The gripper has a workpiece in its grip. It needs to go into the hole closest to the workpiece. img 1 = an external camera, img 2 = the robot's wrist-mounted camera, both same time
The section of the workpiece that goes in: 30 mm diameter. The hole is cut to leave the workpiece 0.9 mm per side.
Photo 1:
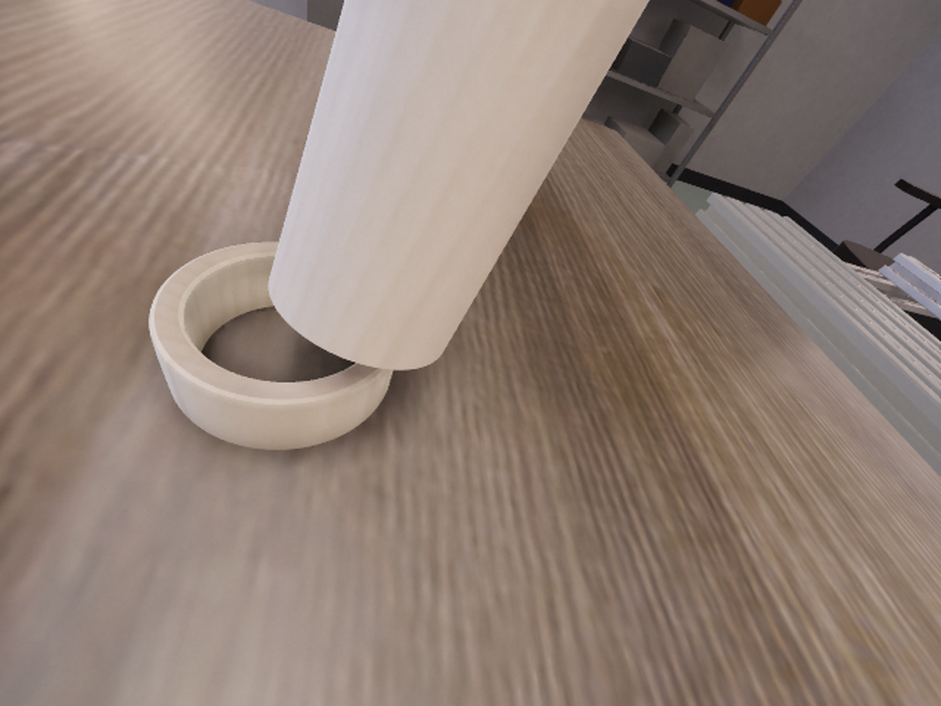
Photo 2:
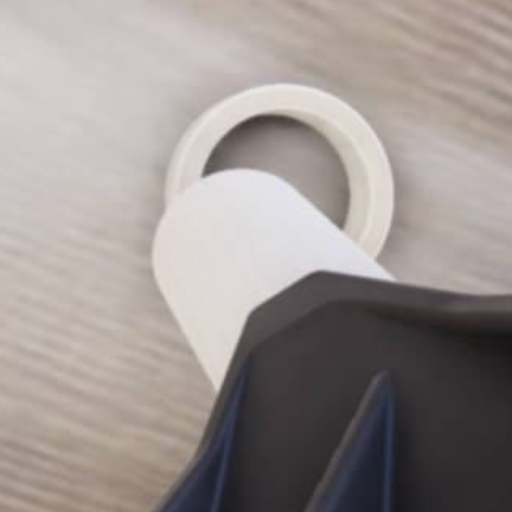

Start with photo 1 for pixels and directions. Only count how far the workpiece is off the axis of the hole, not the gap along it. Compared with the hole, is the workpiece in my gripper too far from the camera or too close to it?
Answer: It's too close to the camera.

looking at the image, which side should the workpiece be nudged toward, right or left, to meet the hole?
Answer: left

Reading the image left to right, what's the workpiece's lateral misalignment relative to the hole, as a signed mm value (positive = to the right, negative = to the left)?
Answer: +12.4 mm

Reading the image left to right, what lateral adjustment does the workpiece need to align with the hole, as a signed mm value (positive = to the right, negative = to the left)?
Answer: -12.4 mm

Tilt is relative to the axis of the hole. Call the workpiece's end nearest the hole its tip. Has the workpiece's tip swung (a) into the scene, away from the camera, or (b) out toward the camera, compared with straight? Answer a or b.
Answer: b

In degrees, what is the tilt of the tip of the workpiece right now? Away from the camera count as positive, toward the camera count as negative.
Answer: -10.1°

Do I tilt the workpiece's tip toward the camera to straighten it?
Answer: No.

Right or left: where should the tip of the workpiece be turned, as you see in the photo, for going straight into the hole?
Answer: right

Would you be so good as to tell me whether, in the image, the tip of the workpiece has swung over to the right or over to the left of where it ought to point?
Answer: It has swung 12.7° over to the left.
